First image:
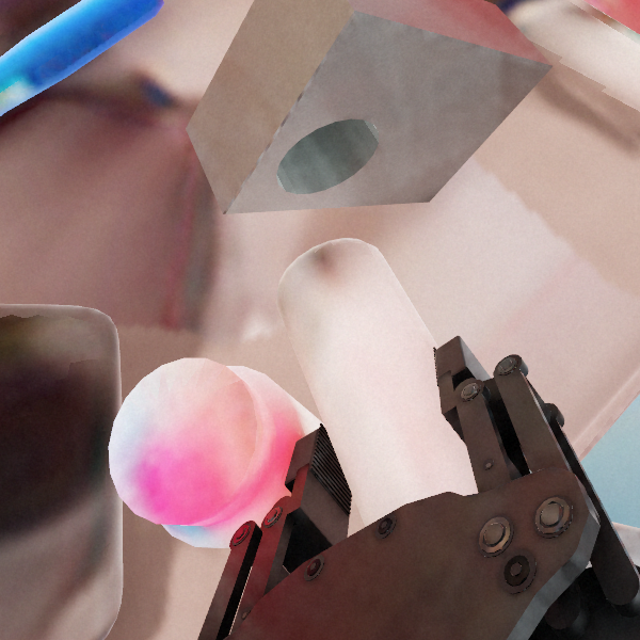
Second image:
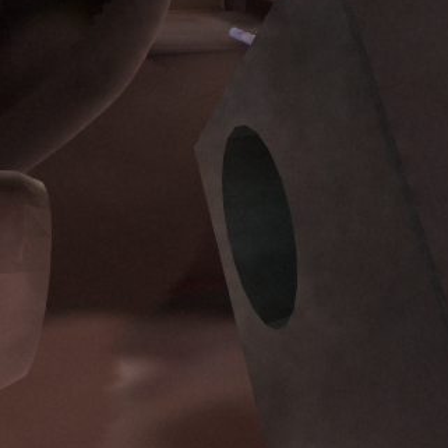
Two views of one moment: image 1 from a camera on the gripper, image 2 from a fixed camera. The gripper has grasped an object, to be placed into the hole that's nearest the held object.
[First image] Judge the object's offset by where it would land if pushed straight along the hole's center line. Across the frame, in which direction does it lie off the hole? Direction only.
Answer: left
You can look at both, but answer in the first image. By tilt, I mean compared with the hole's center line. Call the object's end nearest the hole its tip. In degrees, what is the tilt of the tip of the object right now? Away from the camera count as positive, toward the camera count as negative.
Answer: +13°
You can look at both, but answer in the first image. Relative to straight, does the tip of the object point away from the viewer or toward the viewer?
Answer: away
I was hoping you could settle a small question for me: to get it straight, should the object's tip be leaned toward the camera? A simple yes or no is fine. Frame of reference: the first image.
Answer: Yes
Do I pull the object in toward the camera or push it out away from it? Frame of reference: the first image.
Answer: Pull it in toward the camera, 12 mm.
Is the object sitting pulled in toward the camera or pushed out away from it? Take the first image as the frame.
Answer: Pushed out away from the camera, 12 mm.
